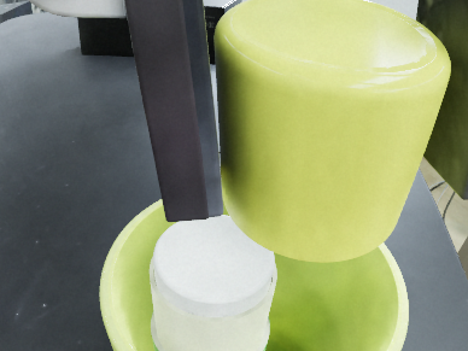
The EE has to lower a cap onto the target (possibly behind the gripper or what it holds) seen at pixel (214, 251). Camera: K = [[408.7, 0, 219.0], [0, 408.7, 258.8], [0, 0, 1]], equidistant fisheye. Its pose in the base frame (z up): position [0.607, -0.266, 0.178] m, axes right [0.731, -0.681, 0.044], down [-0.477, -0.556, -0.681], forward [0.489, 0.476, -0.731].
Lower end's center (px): [312, 188]
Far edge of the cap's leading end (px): [312, 134]
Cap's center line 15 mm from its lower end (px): [323, 116]
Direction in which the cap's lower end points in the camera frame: [0.05, 0.58, 0.82]
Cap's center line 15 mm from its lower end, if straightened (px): [330, 109]
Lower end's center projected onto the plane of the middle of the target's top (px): [293, 263]
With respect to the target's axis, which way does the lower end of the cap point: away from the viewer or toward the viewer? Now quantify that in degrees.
8° away
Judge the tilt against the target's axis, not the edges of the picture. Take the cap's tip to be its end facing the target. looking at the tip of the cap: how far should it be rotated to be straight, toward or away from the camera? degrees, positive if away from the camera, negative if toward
-8°
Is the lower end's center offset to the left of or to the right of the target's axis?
Right
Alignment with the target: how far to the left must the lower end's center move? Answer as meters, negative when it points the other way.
0.0162
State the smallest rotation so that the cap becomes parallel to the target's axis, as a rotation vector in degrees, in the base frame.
[-2, 9, 0]
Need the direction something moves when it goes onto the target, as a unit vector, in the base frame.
[0.00, 0.00, -1.00]
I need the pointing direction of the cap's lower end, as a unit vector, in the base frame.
[0.16, 0.04, -0.99]
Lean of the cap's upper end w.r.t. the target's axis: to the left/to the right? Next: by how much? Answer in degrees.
4° left
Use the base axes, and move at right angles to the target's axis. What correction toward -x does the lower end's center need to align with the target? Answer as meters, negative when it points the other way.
0.0099
